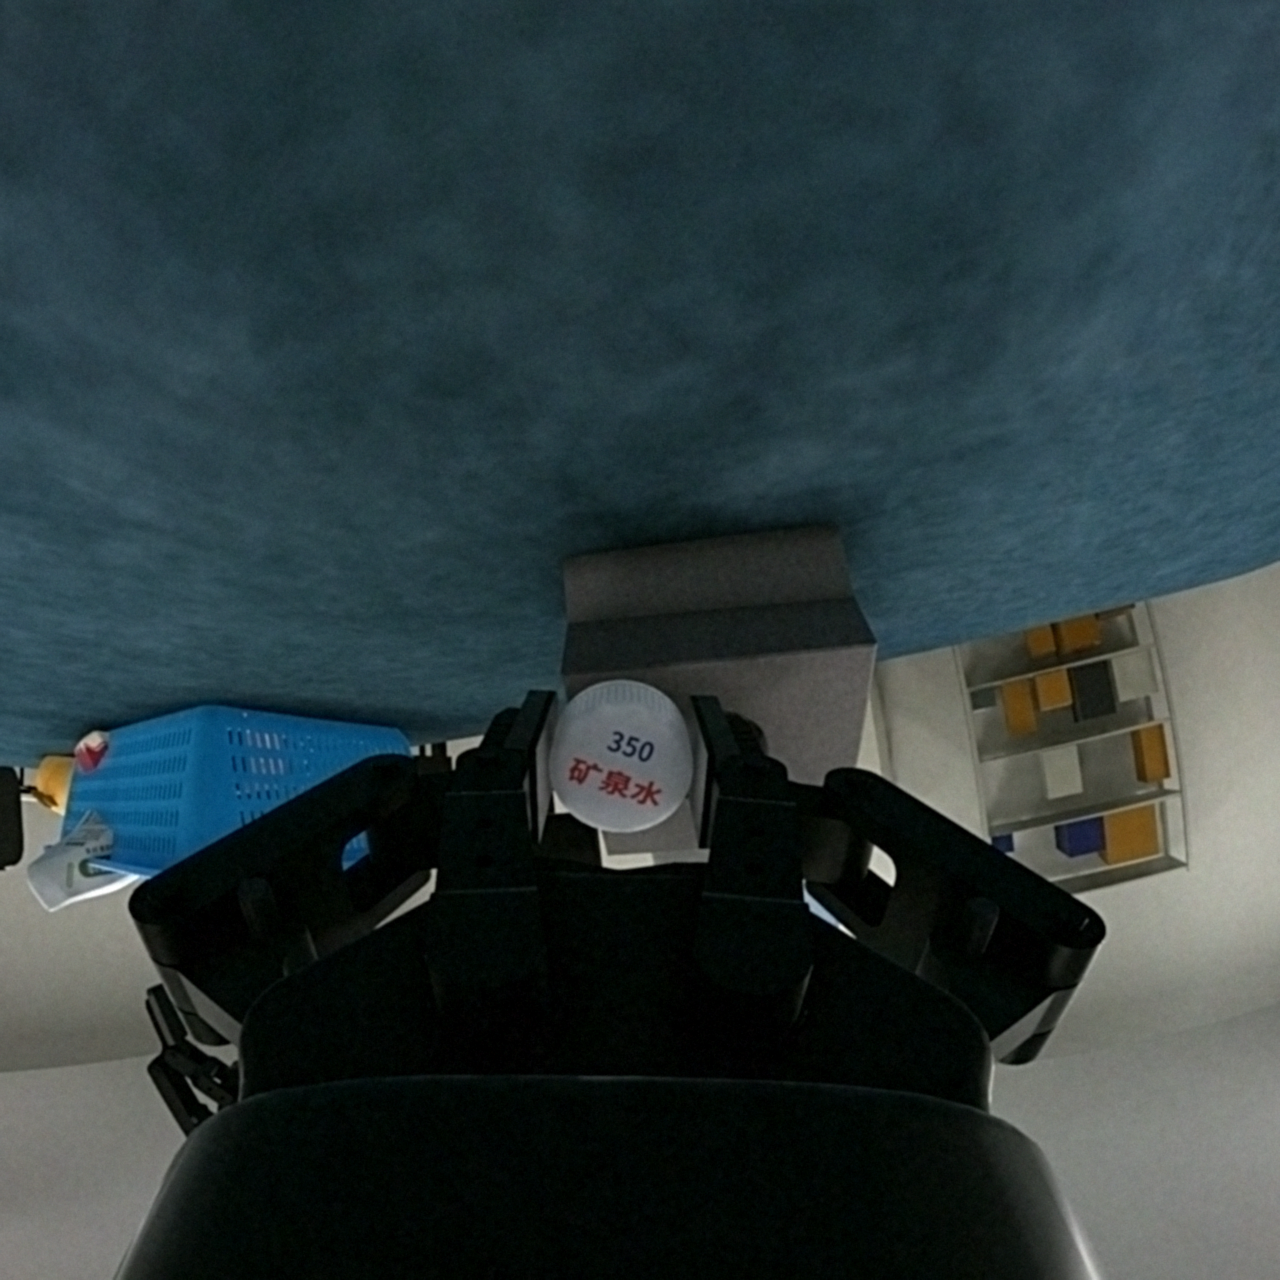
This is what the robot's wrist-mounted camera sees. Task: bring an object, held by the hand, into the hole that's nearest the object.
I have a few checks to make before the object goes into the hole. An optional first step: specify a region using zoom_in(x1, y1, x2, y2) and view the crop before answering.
zoom_in(330, 330, 880, 880)
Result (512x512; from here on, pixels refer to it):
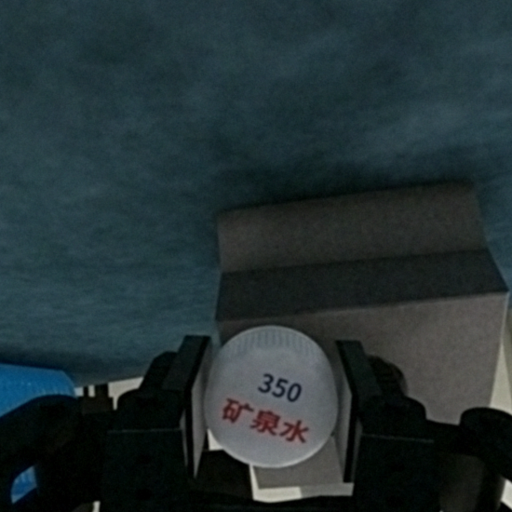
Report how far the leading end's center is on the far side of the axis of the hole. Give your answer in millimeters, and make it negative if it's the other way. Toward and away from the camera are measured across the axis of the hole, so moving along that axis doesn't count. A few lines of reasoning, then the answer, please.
Leading end at (271, 385), hole at (347, 397)
Gap along the axis ≈ 15.8 mm
Pushed straight in, it lands at (272, 345)
Its miss has a component of 56.5 px closer to the camera
Scale that way ≈ 2.37 px/mm
Offset = 56.5 / 2.37 = 23.8 mm
=> -23.8
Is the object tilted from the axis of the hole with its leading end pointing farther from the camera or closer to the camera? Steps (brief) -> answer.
Leading end at (271, 385)
10 mm back along its center line: (271, 400)
If it were straight, that would be at (270, 413)
The difference has a component of 10.7 px closer to the camera
At about 2.65 px/mm, that's 10.7 / 2.65 = 4.0 mm
Its rear end leans asin(4.0 / 10) = 24° that way, so its leading end points farther from the camera
=> farther
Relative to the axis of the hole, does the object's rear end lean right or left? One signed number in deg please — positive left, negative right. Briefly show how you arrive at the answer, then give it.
Leading end at (271, 385)
10 mm back along its center line: (271, 400)
If it were straight, that would be at (270, 413)
The difference has a component of 1.7 px right
At about 3.97 px/mm, that's 1.7 / 3.97 = 0.4 mm
Its rear end leans asin(0.4 / 10) = 2° that way, so its leading end points left
=> -2
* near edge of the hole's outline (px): (347, 352)
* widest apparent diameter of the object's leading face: 124 px
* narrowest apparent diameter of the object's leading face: 114 px
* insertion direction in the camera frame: [-0.01, -0.60, 0.80]
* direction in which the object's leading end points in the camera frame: [-0.02, -0.22, 0.98]
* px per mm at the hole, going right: 3.2
